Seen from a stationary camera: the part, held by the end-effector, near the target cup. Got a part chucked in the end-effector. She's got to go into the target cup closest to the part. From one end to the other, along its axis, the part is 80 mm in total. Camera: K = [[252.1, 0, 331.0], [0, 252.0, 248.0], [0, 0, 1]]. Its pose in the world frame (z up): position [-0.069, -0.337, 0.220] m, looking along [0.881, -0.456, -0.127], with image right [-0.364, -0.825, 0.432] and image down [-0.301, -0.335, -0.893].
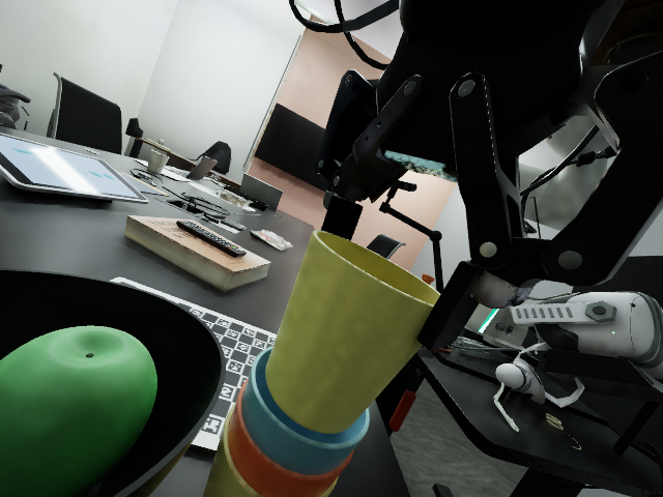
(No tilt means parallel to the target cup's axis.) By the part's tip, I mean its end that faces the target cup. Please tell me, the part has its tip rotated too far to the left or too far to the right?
Too far to the left.
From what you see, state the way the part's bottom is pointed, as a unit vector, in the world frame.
[0.06, 0.00, -1.00]
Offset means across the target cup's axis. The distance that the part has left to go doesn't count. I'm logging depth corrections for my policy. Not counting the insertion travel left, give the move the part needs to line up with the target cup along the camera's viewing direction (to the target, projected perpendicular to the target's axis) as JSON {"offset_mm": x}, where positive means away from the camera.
{"offset_mm": 10.4}
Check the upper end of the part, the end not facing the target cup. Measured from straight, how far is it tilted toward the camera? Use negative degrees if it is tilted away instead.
2°
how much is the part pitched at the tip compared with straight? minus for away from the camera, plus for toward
-2°
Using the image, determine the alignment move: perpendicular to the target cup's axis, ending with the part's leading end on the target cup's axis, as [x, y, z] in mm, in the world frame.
[8.2, -6.4, 0.0]
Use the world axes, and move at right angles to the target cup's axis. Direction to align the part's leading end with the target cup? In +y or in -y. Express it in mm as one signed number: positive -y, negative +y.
6.4
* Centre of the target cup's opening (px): [312, 385]
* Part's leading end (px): [312, 385]
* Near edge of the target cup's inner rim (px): [290, 428]
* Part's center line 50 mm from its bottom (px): [353, 313]
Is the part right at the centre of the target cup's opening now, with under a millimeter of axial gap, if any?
No
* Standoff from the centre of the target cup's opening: 6.6 mm
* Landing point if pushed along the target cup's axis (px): [307, 395]
